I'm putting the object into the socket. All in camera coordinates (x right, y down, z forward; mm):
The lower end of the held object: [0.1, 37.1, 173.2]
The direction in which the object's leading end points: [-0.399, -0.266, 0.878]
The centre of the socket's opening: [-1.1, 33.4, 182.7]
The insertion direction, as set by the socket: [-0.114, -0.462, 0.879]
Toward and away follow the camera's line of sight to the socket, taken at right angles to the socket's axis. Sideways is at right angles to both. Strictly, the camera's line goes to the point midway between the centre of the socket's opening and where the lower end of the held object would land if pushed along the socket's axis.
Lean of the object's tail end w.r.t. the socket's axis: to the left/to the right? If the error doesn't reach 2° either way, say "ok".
Right
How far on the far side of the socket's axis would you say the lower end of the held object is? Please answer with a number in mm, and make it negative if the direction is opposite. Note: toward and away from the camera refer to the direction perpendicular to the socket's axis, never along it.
-1.2
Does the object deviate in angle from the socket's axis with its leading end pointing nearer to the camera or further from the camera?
Further
